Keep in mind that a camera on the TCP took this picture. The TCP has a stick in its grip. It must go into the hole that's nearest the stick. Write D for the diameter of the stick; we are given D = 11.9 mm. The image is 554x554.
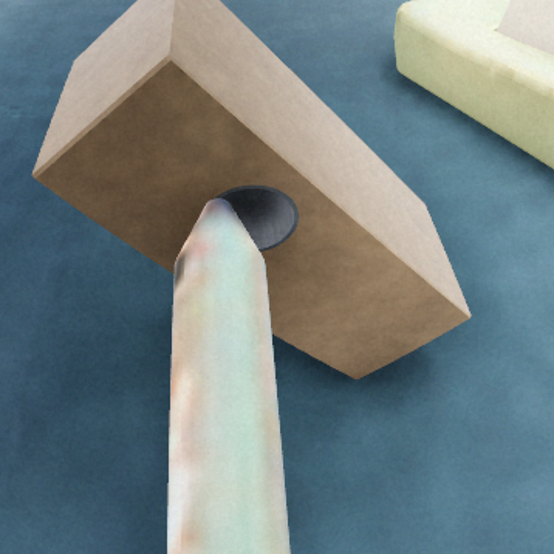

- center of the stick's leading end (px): (218, 205)
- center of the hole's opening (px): (250, 221)
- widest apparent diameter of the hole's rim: 88 px
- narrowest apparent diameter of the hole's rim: 61 px
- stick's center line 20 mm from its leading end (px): (221, 324)
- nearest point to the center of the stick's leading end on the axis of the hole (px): (251, 231)
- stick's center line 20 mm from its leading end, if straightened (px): (222, 316)
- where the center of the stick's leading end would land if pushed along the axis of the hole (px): (217, 195)
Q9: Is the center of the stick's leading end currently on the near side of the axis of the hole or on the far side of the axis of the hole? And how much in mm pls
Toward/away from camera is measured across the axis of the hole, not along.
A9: 6 mm to the near side
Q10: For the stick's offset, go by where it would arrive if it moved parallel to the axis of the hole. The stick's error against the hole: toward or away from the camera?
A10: Toward
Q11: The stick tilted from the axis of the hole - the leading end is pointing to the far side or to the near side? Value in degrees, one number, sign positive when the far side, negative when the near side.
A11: -5
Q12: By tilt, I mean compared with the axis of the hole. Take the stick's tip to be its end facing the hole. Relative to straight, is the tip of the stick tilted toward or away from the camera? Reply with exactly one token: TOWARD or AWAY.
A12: TOWARD
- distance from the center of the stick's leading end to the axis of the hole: 8 mm
